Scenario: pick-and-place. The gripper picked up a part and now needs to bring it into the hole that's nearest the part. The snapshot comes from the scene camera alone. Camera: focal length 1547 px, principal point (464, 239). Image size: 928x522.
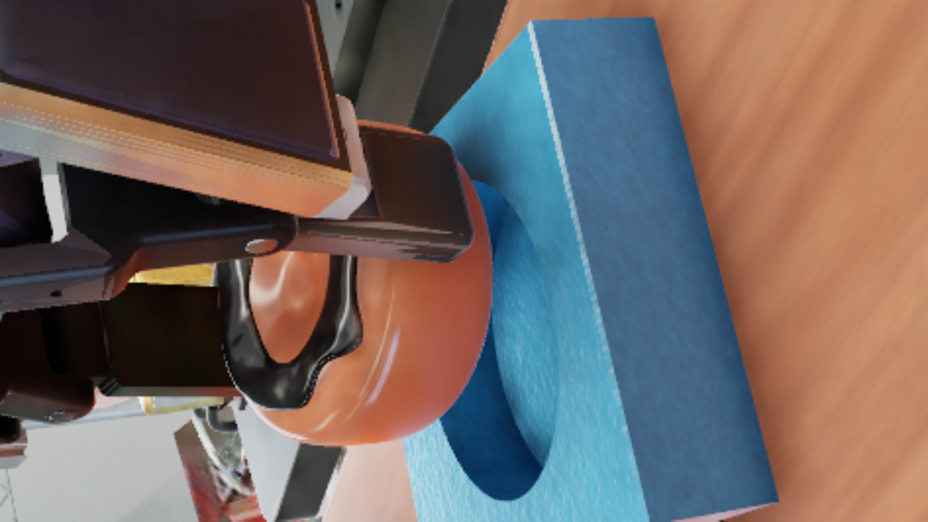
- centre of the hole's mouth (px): (483, 340)
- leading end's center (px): (397, 283)
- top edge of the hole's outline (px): (465, 181)
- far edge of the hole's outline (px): (423, 344)
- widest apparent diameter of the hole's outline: 321 px
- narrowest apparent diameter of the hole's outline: 132 px
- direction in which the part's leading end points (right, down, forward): [0.77, 0.05, 0.64]
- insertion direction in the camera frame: [0.91, -0.08, 0.41]
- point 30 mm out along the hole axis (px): (335, 359)
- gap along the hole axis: 14.4 mm
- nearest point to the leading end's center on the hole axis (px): (414, 349)
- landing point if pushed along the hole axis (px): (466, 276)
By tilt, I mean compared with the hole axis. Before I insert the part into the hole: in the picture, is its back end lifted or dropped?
Lifted
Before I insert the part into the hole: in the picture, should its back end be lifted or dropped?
Dropped
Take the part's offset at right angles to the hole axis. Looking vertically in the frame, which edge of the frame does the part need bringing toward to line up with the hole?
The bottom edge
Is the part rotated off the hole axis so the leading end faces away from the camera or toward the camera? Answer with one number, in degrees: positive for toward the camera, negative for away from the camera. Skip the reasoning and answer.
-17
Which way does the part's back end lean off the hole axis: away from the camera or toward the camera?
toward
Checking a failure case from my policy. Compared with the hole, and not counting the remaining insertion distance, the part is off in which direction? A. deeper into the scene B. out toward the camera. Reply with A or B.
A
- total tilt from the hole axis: 18 degrees
